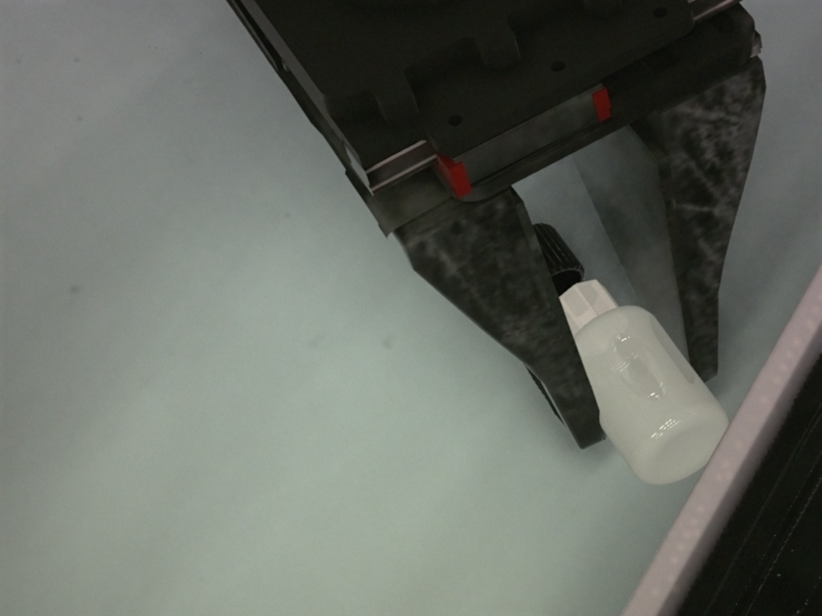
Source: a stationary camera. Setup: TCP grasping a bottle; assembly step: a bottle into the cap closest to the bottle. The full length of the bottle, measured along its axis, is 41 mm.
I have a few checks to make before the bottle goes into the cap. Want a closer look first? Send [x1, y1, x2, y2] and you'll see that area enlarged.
[420, 90, 810, 480]
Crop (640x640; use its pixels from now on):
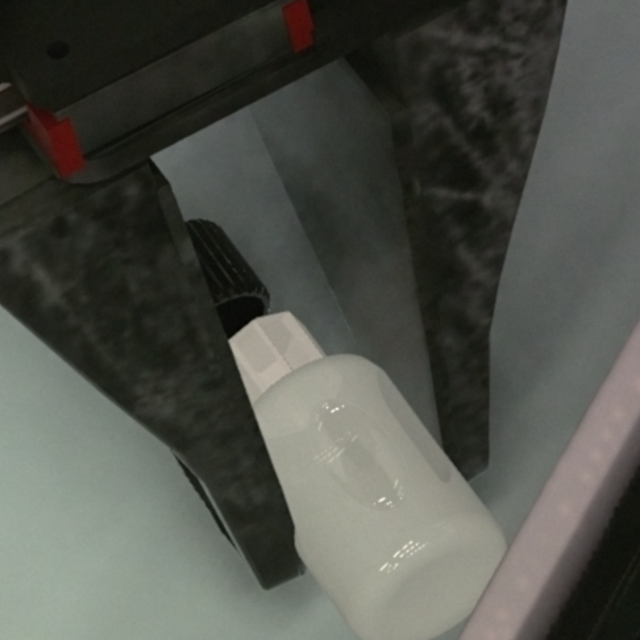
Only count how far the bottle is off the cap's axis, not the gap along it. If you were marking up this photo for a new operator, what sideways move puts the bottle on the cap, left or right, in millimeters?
Left, 3.2 mm
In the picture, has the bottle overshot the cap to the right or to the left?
It has overshot to the right.
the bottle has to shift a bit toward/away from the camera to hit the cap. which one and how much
away, 7.9 mm
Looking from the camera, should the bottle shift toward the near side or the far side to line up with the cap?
Far side
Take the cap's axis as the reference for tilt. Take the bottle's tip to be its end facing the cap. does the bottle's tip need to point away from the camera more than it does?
no
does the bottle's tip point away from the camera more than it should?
yes
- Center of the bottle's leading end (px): (259, 348)
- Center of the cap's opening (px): (216, 333)
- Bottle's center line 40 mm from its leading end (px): (432, 586)
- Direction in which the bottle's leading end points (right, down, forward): [-0.46, -0.68, 0.57]
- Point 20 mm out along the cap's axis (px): (303, 458)
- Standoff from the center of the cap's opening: 8.4 mm
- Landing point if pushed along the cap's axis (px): (222, 295)
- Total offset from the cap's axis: 8.5 mm
